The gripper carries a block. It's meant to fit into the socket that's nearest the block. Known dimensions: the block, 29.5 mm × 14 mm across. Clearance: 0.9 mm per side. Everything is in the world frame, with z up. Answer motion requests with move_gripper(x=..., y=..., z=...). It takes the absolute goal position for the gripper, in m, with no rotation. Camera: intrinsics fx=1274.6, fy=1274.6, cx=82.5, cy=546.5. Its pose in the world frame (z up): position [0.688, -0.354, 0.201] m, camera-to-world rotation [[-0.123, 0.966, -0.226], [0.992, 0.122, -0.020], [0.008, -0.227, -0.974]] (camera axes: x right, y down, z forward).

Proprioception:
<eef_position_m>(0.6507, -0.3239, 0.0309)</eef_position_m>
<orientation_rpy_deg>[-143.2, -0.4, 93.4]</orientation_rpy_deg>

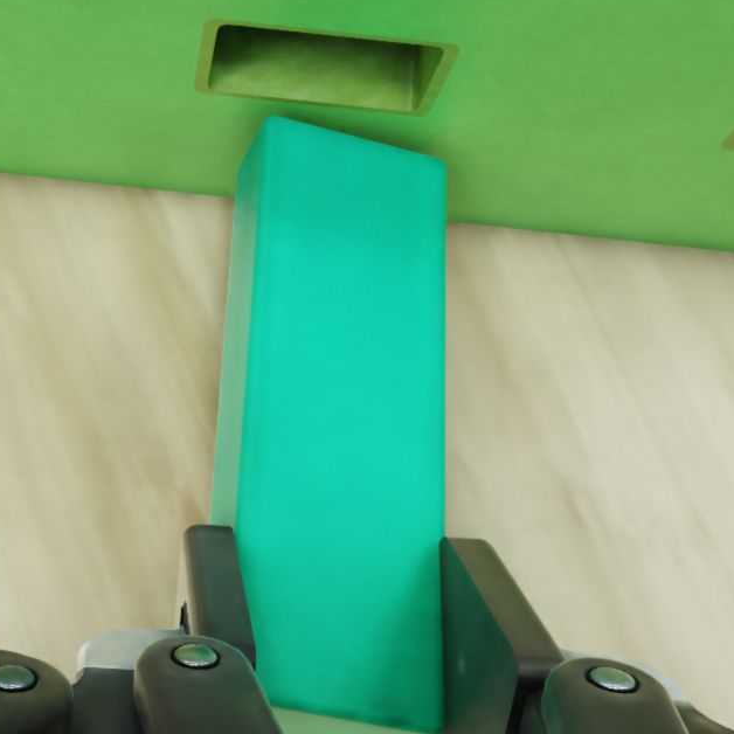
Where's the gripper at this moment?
(0.6507, -0.3239, 0.0309)
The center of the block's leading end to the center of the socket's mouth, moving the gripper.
move_gripper(x=0.6471, y=-0.3306, z=0.0487)
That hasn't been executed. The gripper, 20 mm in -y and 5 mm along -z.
move_gripper(x=0.6507, y=-0.3439, z=0.0259)
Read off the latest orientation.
[-143.2, -0.4, 93.4]
